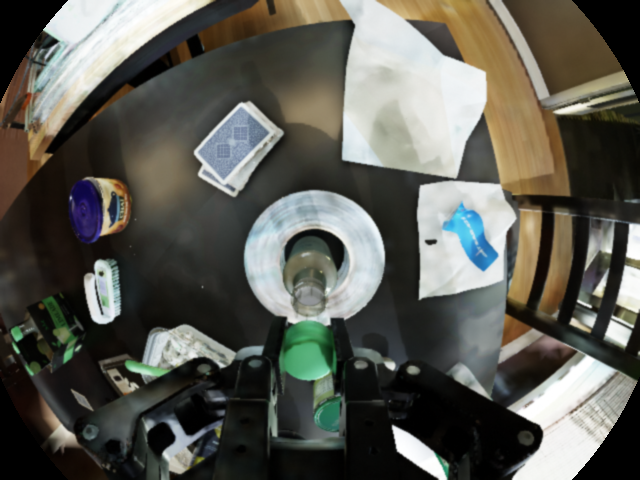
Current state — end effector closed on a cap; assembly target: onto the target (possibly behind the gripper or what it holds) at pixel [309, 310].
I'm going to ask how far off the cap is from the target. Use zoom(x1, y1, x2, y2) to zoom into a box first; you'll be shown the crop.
zoom(260, 290, 370, 400)
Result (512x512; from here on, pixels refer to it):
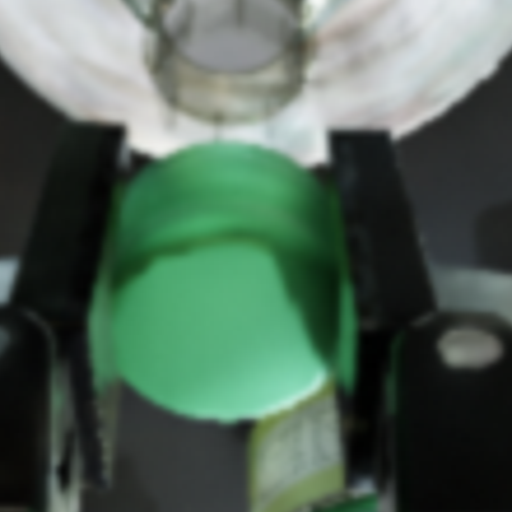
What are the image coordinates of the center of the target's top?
(228, 96)
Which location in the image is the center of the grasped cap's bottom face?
(226, 234)
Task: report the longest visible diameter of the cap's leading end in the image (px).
224
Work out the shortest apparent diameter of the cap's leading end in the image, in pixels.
181
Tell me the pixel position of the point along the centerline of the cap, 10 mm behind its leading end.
(225, 285)
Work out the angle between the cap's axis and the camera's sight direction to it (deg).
34
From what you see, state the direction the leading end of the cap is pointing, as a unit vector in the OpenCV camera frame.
[-0.04, -0.17, 0.98]
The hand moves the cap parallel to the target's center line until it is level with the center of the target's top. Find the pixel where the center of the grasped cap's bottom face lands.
(228, 134)
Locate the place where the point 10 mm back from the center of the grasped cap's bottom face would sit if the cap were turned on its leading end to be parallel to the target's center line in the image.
(225, 285)
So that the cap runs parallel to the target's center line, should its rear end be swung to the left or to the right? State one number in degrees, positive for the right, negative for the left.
-1
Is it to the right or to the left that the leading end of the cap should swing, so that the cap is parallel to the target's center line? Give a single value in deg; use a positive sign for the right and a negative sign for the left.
1
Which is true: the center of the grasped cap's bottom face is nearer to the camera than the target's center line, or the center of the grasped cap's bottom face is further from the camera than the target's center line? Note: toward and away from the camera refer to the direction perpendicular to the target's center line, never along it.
further
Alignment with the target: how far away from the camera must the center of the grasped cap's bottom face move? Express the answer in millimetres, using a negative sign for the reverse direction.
-6
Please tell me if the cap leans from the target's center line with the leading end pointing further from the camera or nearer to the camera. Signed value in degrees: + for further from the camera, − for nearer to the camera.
-1
